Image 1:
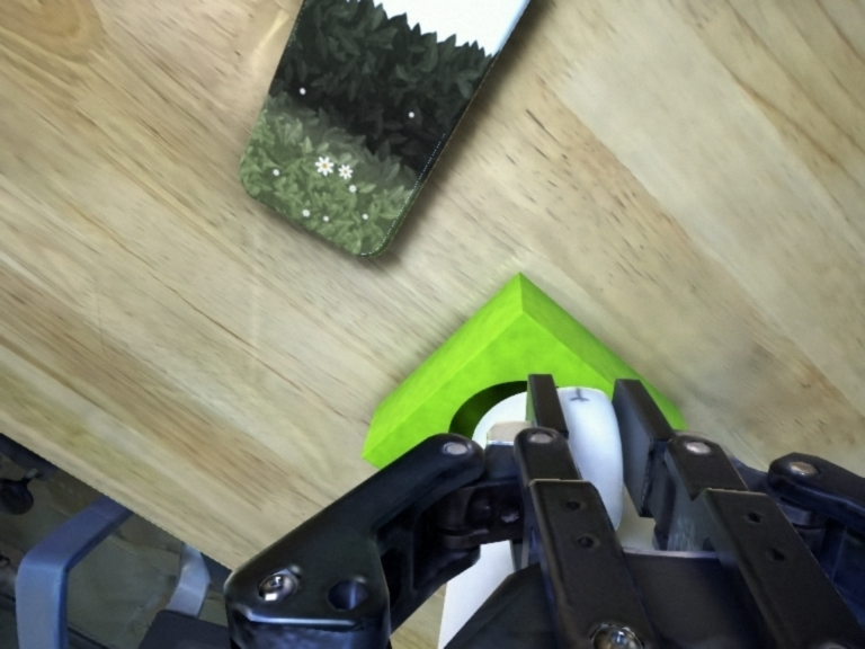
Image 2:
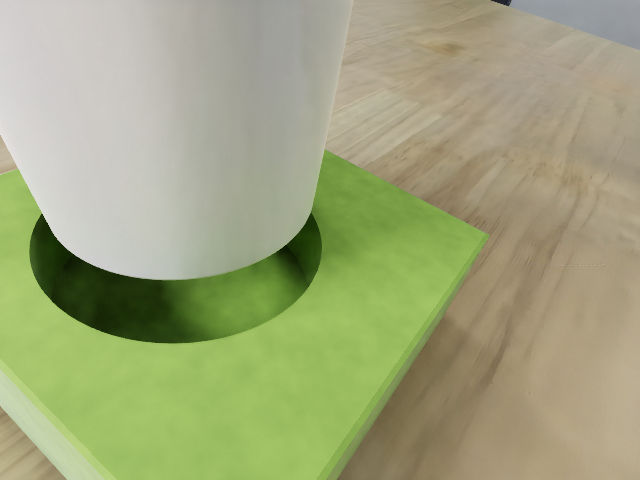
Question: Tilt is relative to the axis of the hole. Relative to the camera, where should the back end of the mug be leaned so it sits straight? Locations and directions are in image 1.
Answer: Away from the camera
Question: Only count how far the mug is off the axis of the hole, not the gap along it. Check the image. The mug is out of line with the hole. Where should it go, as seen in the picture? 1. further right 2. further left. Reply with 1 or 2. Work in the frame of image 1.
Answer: 2
